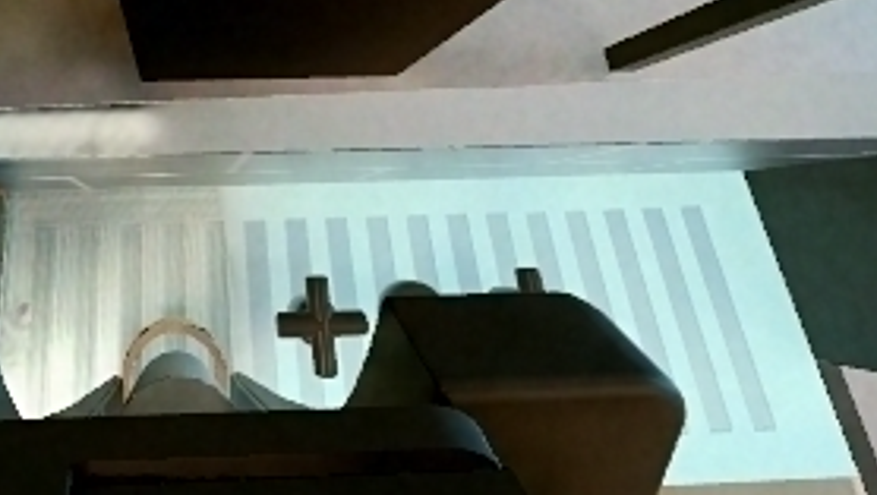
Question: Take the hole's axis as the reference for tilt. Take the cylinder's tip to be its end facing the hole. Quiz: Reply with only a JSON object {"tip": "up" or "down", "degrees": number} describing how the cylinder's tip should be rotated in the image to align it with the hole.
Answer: {"tip": "up", "degrees": 7}

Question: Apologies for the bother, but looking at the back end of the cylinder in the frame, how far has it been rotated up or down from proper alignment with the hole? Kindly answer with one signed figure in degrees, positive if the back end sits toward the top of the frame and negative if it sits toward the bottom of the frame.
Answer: +7°
